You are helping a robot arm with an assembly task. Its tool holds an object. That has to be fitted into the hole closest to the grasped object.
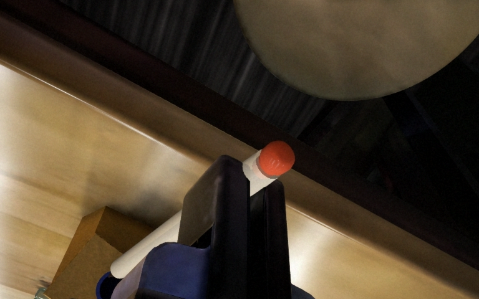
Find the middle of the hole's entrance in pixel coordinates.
(115, 289)
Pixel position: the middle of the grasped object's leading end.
(108, 276)
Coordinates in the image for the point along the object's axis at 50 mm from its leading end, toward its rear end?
(151, 246)
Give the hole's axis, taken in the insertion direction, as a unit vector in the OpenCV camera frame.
[-0.37, 0.27, 0.89]
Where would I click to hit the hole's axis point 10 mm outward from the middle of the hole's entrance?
(117, 290)
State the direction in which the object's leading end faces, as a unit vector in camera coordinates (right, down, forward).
[-0.55, 0.45, 0.71]
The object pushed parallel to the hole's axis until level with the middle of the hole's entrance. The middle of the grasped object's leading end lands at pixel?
(108, 276)
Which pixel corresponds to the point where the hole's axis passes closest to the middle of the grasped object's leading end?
(115, 289)
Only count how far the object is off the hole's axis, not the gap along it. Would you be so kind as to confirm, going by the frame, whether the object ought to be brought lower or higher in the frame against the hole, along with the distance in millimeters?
Lower, 5.6 mm
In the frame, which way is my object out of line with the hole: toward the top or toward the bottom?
top
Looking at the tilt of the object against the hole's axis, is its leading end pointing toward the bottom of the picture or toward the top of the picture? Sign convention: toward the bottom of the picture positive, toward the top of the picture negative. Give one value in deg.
+12.8
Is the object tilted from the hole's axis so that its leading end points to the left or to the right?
left
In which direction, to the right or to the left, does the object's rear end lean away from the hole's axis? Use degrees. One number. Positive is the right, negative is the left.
+11.9
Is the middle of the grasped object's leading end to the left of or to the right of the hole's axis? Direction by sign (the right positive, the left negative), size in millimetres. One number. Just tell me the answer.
-3.6
